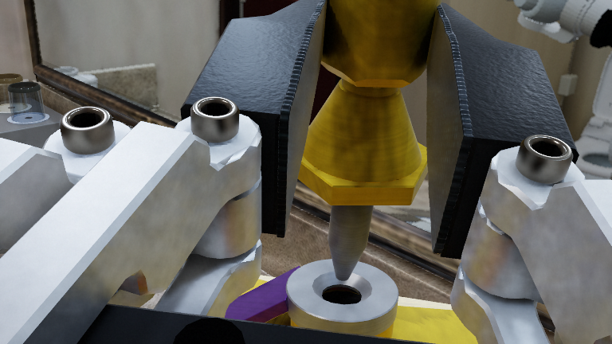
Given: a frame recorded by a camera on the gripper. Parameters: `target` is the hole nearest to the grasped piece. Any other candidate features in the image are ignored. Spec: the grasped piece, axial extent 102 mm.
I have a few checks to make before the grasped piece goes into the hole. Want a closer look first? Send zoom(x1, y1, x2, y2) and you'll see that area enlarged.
zoom(240, 170, 400, 330)
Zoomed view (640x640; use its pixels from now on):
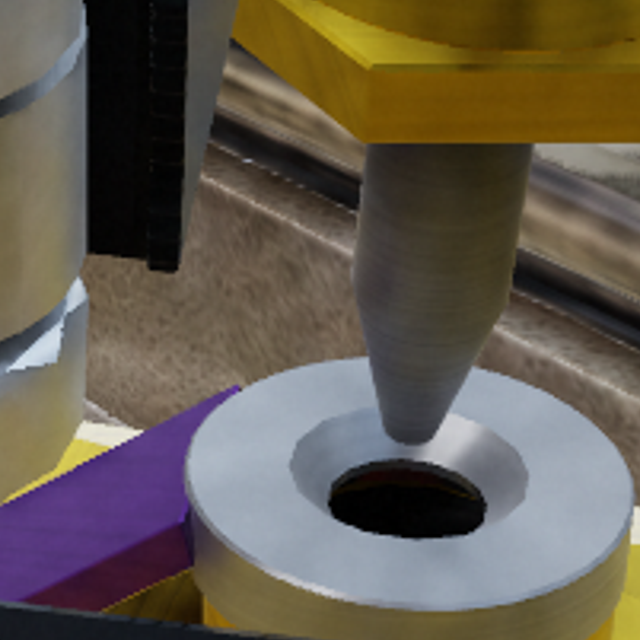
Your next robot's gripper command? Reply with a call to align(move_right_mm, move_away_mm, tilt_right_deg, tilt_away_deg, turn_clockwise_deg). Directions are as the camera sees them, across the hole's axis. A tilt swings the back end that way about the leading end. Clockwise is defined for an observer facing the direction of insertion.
align(0.1, 1.6, -3, 10, 0)
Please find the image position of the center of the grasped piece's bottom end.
(409, 426)
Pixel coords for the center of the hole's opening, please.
(408, 470)
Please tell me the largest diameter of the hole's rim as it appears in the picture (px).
219
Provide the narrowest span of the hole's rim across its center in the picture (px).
120
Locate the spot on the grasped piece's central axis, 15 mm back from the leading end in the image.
(435, 243)
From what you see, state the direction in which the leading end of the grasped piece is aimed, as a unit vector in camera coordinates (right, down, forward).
[-0.07, 0.85, 0.52]
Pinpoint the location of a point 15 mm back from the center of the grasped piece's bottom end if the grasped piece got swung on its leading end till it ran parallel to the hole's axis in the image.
(423, 221)
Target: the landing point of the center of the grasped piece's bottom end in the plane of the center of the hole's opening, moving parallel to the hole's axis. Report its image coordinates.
(405, 483)
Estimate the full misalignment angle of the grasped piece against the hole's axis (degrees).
10.0
